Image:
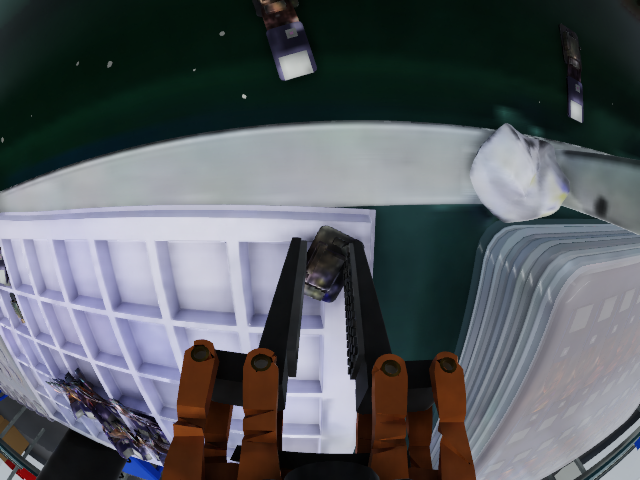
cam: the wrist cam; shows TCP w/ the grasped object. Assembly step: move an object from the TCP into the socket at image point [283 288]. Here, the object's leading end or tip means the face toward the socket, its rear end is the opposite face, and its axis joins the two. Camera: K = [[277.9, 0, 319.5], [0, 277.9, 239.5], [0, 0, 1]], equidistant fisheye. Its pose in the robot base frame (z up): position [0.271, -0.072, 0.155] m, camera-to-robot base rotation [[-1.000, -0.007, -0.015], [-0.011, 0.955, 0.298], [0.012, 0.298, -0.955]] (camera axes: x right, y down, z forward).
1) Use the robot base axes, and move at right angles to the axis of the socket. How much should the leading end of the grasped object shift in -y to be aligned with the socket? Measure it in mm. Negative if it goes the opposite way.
-15
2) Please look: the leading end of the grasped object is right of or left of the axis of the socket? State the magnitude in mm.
23 mm right
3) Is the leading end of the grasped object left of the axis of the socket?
no
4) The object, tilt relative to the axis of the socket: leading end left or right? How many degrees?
1° right
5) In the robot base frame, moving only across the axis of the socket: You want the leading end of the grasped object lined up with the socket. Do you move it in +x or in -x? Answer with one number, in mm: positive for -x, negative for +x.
-25
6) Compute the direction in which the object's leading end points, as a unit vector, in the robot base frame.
[-0.01, 0.02, -1.00]
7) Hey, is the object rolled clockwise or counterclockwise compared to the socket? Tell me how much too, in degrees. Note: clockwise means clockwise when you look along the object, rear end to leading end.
26° clockwise
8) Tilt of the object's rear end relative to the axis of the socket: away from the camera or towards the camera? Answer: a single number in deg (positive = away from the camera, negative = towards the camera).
-1
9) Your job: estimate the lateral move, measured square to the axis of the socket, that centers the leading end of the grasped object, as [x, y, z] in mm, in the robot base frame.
[24.8, 15.2, 0.0]
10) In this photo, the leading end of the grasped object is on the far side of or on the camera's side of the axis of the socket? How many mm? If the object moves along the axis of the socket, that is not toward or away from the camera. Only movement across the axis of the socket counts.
17 mm to the camera's side
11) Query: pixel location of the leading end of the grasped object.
(327, 265)
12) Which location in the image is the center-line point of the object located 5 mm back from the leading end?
(328, 269)
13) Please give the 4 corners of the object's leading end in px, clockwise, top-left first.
(322, 222), (366, 244), (332, 303), (290, 285)
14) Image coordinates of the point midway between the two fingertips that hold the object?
(325, 259)
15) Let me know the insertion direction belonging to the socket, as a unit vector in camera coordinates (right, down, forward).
[-0.01, -0.30, 0.95]
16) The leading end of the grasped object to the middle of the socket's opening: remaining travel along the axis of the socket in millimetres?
2 mm
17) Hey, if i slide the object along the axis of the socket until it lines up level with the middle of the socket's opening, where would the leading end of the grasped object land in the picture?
(327, 264)
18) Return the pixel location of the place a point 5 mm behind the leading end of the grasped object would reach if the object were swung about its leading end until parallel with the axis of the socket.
(328, 269)
